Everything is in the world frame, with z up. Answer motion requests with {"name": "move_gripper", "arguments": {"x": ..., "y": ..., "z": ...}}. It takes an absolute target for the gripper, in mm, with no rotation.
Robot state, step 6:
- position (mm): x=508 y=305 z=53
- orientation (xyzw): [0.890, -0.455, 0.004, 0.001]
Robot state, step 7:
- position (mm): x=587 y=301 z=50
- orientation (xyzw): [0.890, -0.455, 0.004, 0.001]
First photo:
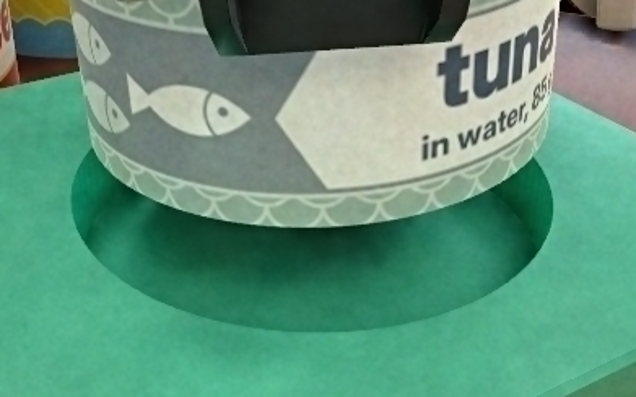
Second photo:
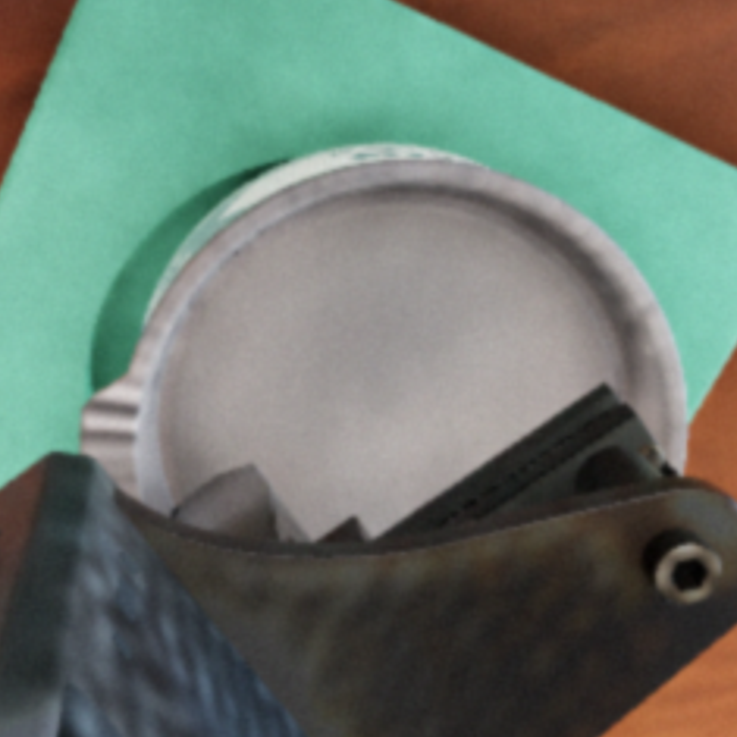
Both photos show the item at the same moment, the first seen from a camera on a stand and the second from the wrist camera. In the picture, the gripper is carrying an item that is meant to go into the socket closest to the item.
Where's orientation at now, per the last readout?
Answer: [0.890, -0.455, 0.004, 0.001]
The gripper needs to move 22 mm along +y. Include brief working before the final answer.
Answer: Now at x=587 y=301 z=50
Move by x=0 y=22 z=0
x: 587 + 0 = 587
y: 301 + 22 = 323
z: 50 + 0 = 50
Final answer: {"name": "move_gripper", "arguments": {"x": 587, "y": 323, "z": 50}}
